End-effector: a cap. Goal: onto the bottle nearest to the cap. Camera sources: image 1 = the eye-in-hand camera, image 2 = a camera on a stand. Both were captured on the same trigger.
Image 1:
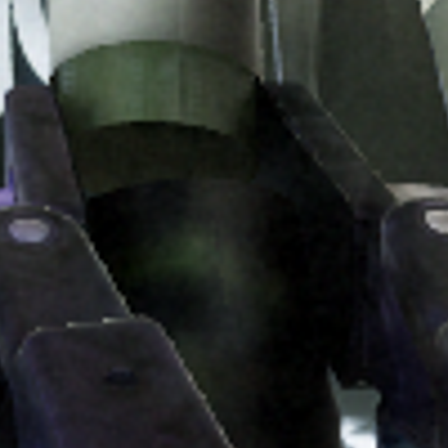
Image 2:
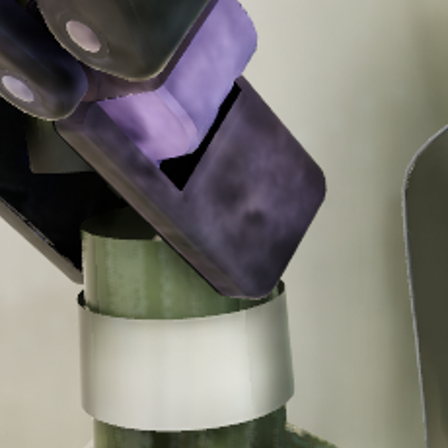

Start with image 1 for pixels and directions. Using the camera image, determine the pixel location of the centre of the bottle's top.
(156, 164)
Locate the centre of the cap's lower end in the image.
(176, 226)
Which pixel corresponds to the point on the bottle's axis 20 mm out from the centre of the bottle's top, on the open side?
(161, 323)
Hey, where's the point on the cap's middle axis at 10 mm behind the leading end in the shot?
(188, 310)
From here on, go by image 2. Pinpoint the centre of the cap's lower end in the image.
(140, 155)
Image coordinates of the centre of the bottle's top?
(176, 219)
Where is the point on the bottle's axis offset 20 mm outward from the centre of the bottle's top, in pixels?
(166, 76)
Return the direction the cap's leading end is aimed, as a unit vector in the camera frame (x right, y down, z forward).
[0.13, 0.96, 0.23]
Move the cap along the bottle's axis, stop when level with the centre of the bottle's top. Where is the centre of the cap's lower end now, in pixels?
(145, 223)
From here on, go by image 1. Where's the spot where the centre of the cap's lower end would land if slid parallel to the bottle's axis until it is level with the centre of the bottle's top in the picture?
(173, 152)
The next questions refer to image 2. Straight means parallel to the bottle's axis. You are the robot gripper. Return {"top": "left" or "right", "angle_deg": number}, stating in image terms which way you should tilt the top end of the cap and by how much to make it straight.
{"top": "right", "angle_deg": 4}
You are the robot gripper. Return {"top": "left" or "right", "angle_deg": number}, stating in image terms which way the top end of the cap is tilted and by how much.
{"top": "left", "angle_deg": 4}
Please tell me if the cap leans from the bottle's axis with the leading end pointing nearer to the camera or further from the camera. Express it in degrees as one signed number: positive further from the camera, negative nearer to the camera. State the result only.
-4
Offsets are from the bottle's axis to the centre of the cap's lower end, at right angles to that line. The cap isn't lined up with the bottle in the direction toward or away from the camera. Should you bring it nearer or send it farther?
Farther
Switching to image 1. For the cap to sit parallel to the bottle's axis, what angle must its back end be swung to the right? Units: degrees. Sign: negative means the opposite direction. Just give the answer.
-6
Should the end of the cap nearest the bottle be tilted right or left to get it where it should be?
right
